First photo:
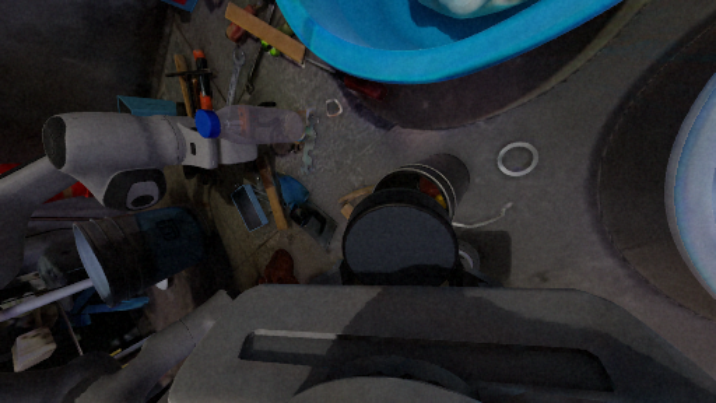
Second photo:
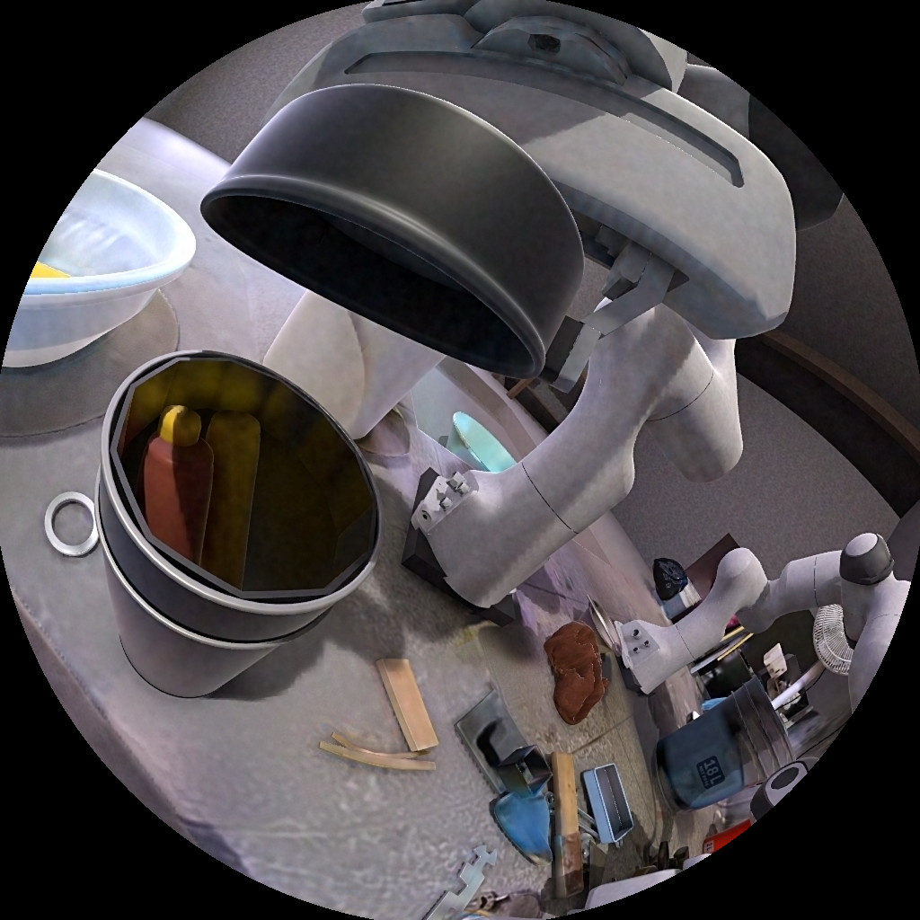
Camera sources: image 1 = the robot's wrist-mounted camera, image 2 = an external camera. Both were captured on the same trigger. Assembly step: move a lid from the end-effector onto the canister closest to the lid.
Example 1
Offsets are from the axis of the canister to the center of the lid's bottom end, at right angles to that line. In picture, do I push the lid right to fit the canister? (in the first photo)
No
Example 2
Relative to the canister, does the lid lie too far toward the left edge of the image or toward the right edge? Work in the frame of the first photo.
It lies too far toward the right edge.
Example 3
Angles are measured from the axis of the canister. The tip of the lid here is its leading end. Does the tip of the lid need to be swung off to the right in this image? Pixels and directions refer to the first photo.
Yes.
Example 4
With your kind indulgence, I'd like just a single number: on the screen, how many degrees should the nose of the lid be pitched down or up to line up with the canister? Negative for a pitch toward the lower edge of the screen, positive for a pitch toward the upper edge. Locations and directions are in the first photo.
-6.9°
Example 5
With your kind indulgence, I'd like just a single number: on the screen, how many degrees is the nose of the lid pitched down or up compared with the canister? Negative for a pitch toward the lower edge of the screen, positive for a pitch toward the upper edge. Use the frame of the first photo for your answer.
+6.9°
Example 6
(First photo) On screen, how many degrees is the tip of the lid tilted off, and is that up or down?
6.9°, up
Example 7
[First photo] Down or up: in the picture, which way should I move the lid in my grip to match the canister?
up
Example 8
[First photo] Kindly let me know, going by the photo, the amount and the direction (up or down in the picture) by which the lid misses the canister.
Down, 8.1 mm
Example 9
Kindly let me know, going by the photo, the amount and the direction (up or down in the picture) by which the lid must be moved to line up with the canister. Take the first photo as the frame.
Up, 8.1 mm
